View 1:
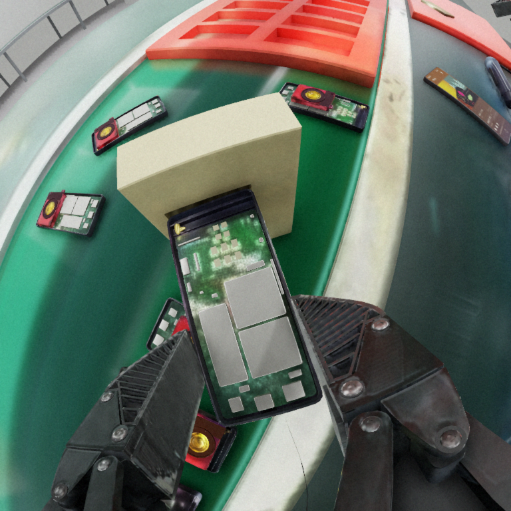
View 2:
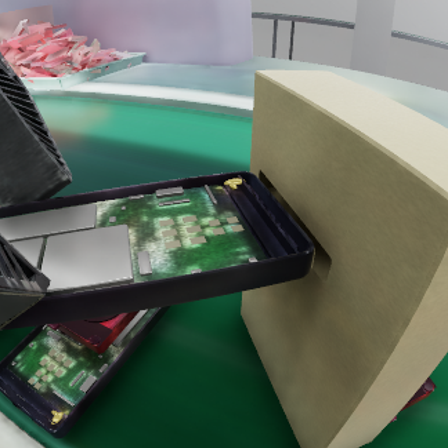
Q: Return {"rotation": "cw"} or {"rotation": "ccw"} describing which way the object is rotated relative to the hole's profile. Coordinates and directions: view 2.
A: {"rotation": "ccw"}
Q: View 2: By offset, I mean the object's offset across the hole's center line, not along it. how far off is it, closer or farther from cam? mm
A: closer, 2 mm
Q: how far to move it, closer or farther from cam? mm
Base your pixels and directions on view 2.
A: farther, 2 mm
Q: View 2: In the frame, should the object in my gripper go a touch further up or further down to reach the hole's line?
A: down
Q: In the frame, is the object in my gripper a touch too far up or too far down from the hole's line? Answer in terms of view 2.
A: up
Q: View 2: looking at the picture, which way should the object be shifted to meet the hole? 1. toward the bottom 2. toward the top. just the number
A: 1
